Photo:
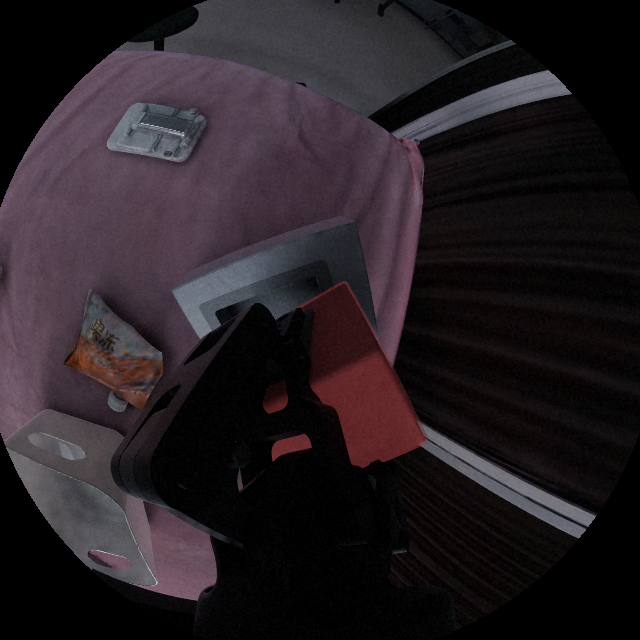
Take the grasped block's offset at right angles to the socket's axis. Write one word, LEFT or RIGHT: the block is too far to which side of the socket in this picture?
RIGHT
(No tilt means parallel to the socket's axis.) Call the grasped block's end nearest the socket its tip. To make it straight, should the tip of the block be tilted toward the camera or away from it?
The tip should be tilted 4° toward the camera.
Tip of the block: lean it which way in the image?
Left
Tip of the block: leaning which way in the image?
Right
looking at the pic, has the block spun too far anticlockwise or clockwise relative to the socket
anticlockwise
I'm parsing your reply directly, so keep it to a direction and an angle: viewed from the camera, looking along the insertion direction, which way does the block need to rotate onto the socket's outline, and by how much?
clockwise 14°
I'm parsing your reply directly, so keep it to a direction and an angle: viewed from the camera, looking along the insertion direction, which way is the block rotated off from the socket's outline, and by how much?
counterclockwise 14°
